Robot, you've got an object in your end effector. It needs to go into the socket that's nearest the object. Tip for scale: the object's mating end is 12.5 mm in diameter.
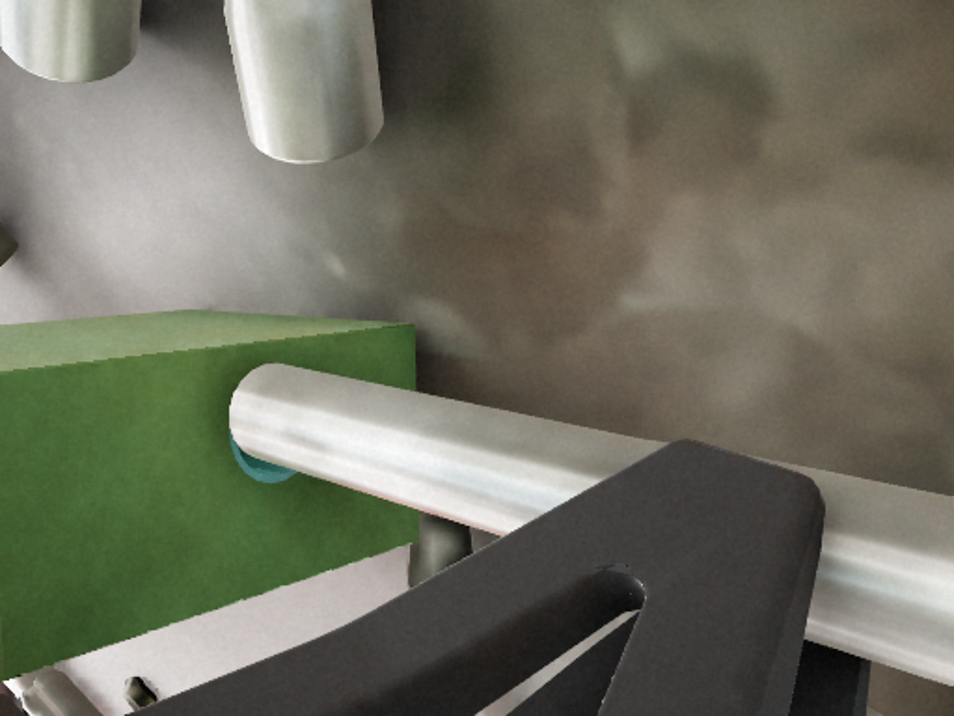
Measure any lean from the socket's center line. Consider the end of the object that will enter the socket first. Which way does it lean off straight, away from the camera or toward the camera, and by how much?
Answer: Away from the camera, 6°
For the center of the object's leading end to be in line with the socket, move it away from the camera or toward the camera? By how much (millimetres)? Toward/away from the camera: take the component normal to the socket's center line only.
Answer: 5.8 mm away
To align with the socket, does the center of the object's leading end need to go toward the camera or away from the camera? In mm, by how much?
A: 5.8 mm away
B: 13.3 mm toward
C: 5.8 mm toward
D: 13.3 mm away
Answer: A
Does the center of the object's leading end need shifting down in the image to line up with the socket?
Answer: yes
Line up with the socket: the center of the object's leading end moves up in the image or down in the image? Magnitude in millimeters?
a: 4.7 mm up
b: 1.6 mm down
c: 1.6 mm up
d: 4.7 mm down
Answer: b
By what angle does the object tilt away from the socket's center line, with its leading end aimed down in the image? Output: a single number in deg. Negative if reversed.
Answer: -4
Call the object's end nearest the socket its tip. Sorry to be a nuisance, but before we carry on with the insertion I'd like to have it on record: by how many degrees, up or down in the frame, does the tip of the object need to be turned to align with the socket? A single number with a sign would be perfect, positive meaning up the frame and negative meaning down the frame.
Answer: -4°
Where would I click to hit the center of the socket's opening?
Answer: (277, 423)
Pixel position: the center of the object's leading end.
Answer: (264, 409)
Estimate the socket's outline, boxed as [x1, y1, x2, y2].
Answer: [235, 370, 315, 476]
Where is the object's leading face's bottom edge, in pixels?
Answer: (254, 457)
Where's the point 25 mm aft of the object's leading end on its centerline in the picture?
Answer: (388, 442)
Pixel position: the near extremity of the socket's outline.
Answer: (235, 417)
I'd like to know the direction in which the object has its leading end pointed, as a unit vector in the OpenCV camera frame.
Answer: [-0.70, -0.12, 0.70]
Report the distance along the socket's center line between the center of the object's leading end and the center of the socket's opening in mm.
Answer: 3.7 mm
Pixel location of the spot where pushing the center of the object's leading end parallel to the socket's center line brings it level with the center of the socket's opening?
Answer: (246, 406)
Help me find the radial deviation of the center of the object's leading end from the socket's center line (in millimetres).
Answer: 6.0
